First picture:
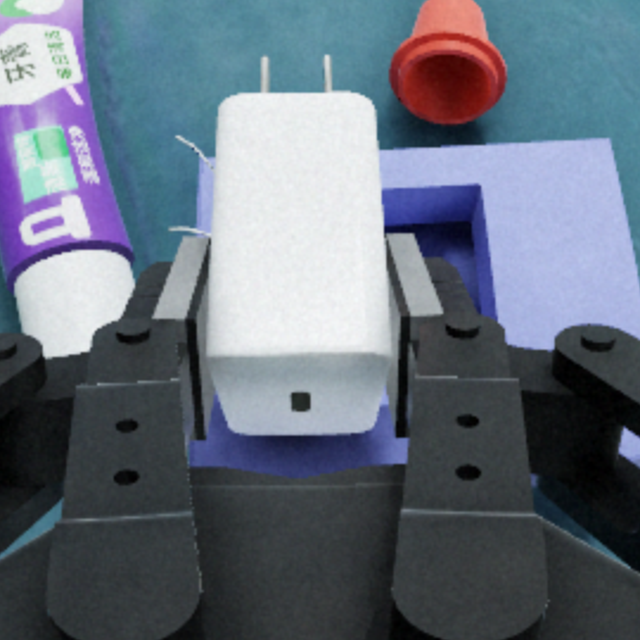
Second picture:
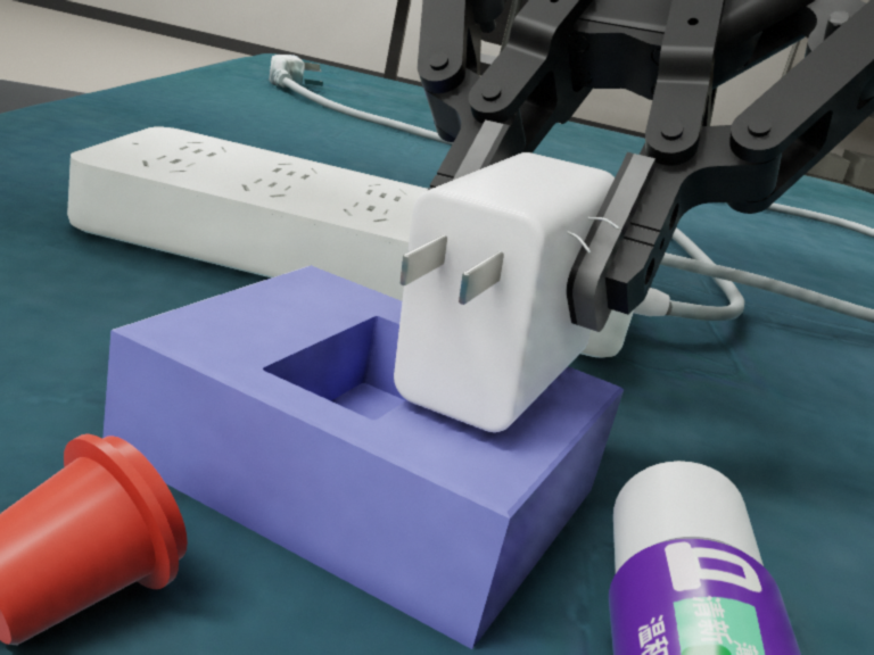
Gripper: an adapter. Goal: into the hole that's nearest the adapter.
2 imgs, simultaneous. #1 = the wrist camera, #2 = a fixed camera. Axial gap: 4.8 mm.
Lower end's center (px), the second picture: (494, 376)
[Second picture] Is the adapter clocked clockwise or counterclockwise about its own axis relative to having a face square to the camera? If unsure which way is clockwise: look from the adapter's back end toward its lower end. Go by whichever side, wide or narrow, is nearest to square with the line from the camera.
Clockwise
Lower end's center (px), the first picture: (300, 323)
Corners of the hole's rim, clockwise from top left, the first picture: (352, 190), (481, 183), (505, 397), (362, 406)
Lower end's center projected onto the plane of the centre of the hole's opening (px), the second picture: (490, 393)
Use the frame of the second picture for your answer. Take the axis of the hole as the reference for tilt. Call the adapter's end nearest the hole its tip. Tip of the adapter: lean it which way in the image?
Left
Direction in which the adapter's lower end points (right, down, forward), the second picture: [-0.12, 0.90, 0.42]
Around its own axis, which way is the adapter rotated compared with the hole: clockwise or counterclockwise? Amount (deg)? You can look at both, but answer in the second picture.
0°
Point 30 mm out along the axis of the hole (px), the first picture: (436, 237)
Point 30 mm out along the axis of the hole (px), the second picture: (398, 248)
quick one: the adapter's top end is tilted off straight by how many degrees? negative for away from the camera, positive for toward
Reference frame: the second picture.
+3°
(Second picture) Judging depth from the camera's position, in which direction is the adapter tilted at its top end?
Toward the camera's position
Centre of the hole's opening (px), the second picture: (375, 361)
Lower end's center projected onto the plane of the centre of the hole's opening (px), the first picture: (301, 330)
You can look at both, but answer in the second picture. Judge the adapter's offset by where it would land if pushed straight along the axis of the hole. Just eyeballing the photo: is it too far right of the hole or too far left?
It's too far right.
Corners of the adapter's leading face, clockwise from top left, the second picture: (396, 399), (490, 327), (579, 356), (500, 438)
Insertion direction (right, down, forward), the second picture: [-0.21, 0.90, 0.37]
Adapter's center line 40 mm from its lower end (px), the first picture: (297, 237)
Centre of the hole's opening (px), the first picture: (426, 289)
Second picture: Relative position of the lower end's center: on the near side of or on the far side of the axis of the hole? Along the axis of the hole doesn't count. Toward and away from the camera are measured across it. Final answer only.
Near side
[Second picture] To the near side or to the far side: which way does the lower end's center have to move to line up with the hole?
Far side
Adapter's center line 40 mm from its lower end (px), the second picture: (520, 220)
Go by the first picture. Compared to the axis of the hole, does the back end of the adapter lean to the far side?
Yes
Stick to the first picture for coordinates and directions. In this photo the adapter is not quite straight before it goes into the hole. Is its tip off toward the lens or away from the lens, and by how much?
Toward the lens, 5°
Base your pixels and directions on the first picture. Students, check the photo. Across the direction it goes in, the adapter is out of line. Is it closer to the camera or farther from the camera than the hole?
Closer
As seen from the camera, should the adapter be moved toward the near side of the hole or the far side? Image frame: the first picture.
far
